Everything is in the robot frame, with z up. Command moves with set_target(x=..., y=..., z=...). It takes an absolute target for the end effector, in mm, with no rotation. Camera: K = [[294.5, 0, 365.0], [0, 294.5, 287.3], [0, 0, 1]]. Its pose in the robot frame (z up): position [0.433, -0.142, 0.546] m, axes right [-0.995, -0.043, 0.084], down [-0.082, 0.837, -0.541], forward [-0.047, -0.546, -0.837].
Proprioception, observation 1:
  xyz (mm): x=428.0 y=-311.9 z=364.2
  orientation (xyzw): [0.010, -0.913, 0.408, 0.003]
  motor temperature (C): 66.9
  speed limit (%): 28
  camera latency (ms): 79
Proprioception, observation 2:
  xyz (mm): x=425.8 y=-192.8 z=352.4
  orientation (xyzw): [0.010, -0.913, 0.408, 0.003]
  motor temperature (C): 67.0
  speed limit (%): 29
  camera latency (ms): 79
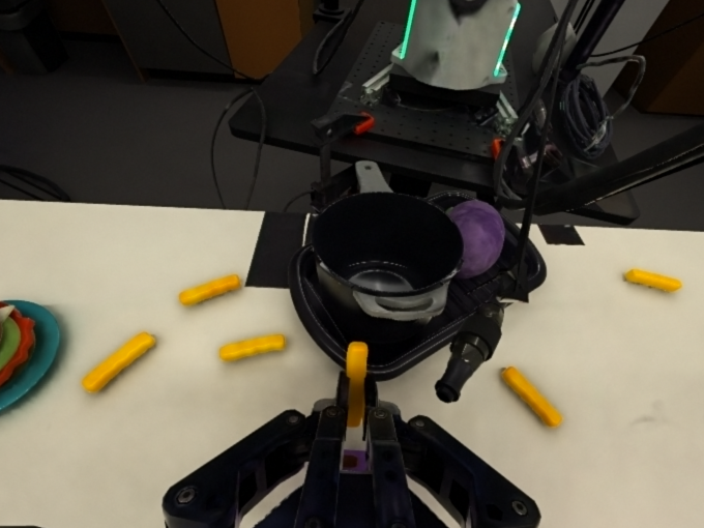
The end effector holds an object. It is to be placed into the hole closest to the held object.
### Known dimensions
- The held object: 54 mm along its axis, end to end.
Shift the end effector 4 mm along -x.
set_target(x=421.8, y=-192.8, z=352.4)
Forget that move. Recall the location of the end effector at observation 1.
x=428.0 y=-311.9 z=364.2
